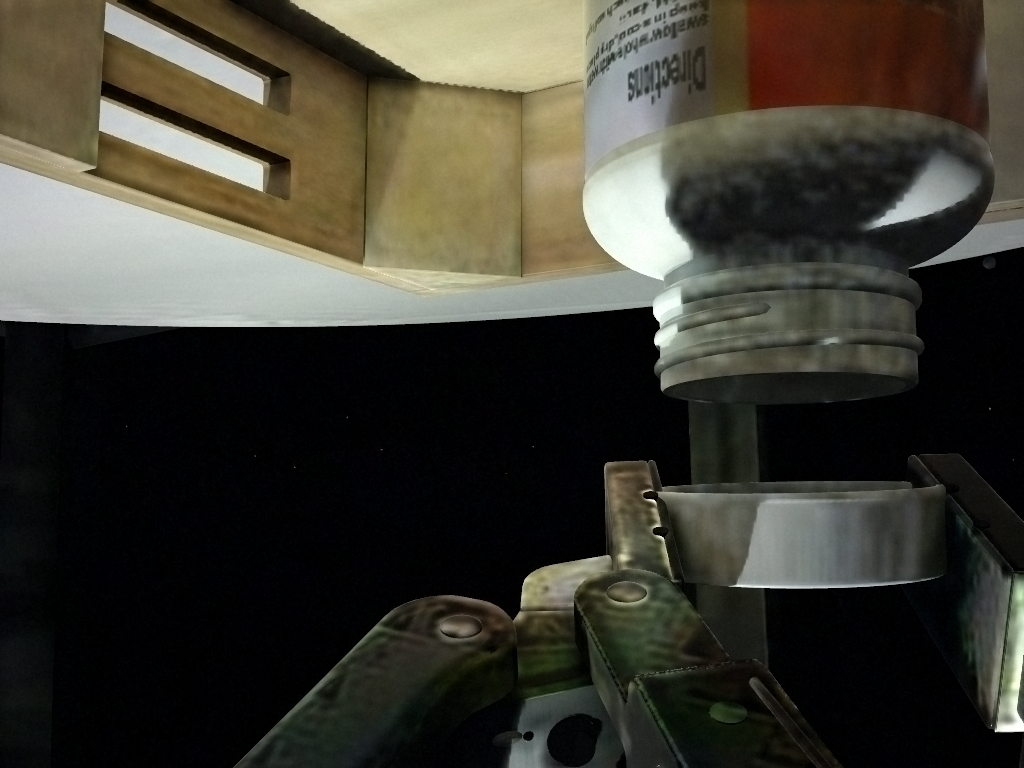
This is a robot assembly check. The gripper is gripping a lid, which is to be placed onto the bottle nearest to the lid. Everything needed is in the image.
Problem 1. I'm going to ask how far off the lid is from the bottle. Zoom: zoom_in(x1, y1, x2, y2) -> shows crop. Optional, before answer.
zoom_in(504, 240, 1024, 760)
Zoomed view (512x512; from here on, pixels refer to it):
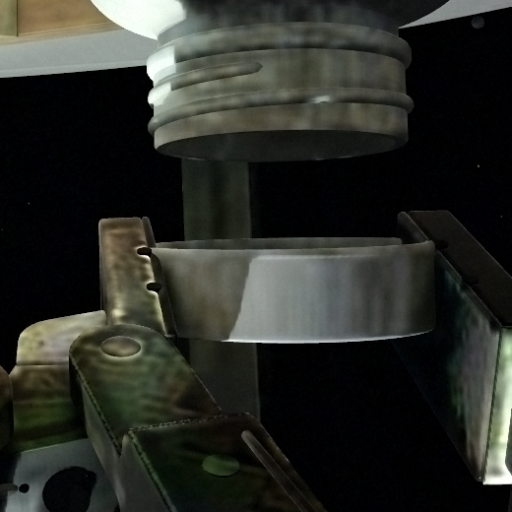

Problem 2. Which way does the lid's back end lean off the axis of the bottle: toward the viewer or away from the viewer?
away

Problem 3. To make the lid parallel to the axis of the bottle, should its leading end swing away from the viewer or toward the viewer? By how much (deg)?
away, 5°

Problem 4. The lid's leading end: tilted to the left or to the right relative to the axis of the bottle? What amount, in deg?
0°

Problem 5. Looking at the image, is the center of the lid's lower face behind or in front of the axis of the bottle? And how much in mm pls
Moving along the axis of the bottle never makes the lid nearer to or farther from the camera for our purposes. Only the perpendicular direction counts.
behind, 0.1 mm

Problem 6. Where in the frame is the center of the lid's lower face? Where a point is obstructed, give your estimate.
(282, 243)

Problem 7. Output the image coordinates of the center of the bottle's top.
(278, 147)

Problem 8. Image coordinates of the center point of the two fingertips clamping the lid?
(268, 276)

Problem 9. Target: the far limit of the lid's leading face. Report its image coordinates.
(282, 237)

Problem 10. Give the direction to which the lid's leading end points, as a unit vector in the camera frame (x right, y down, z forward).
[-0.03, -1.00, 0.05]

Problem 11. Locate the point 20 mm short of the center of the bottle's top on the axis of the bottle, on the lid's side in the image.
(282, 290)

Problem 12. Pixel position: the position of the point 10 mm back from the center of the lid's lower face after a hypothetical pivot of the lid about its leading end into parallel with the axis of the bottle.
(284, 315)

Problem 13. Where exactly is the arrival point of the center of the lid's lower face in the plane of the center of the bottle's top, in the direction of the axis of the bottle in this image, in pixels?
(279, 147)
